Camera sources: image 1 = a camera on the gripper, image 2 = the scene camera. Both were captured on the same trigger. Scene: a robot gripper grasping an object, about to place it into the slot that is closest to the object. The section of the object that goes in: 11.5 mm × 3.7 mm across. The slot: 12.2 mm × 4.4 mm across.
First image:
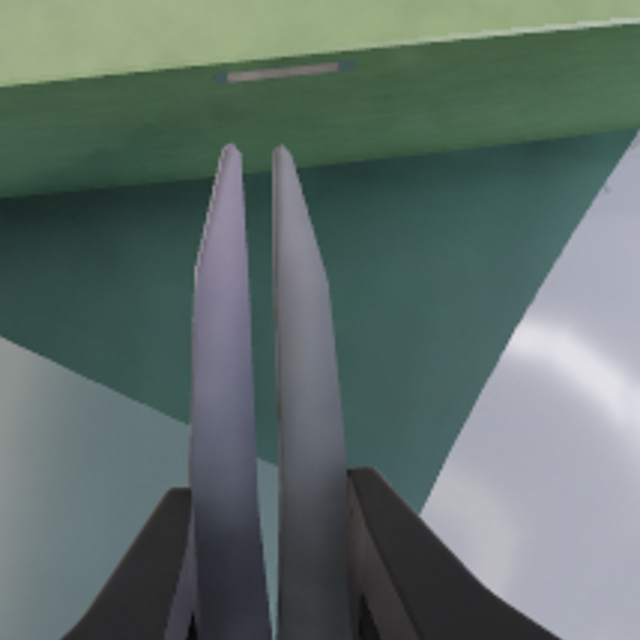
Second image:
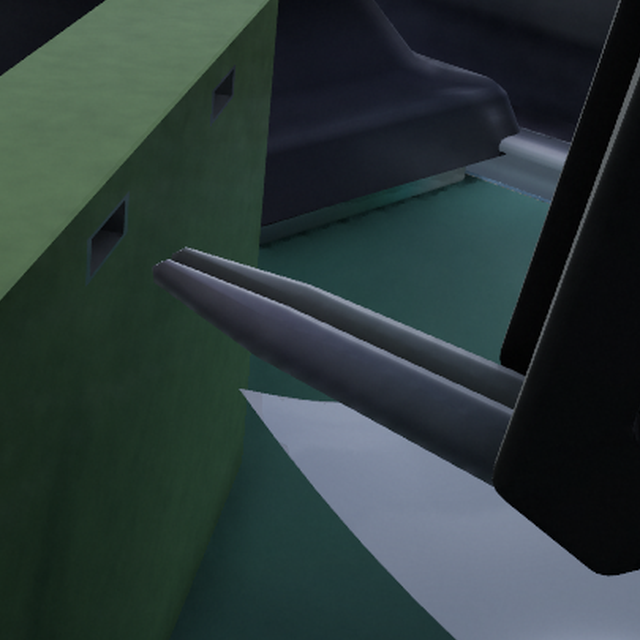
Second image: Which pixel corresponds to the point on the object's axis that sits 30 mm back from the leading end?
(416, 383)
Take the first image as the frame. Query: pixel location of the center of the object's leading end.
(255, 141)
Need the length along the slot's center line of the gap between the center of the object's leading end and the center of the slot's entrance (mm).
7.1 mm
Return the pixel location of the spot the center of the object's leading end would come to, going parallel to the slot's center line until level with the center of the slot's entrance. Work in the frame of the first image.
(248, 75)
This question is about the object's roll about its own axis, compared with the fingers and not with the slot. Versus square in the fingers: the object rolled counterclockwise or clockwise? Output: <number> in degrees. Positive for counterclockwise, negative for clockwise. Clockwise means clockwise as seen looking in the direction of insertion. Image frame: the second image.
-7
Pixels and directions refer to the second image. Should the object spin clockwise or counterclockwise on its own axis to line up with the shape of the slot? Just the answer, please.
counterclockwise
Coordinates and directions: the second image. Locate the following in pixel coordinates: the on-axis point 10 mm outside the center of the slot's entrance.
(195, 250)
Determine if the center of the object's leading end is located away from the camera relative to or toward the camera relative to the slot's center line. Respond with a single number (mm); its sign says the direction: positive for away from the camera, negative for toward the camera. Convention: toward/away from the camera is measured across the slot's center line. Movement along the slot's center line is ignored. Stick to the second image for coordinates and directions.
-3.5
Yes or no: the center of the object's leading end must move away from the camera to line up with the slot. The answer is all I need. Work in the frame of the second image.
yes
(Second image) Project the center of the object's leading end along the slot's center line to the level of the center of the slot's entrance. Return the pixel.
(97, 250)
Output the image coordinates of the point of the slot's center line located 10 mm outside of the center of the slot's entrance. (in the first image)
(295, 164)
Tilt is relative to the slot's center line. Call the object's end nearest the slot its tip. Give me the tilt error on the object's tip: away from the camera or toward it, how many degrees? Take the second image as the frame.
Toward the camera, 3°
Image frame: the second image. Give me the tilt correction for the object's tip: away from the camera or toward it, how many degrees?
Away from the camera, 3°
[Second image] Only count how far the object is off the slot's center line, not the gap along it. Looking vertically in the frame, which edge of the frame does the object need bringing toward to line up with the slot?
The top edge
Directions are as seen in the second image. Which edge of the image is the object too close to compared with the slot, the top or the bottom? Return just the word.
bottom
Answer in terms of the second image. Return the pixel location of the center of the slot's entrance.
(108, 236)
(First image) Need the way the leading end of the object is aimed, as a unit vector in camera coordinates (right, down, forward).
[-0.03, -1.00, -0.08]
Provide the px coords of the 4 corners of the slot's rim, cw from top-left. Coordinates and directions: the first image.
(227, 73), (343, 61), (339, 71), (227, 82)
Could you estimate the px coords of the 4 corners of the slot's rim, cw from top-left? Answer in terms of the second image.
(125, 198), (123, 234), (90, 277), (91, 239)
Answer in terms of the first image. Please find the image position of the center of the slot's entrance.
(284, 72)
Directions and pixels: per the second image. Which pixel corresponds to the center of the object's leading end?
(160, 260)
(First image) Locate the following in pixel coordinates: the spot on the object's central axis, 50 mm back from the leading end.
(270, 556)
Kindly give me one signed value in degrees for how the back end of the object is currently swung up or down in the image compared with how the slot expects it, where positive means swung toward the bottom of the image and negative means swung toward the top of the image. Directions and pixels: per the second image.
+16°
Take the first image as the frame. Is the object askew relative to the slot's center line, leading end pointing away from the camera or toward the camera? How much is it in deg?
toward, 16°
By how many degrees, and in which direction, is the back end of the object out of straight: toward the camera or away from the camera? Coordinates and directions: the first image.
16°, away from the camera
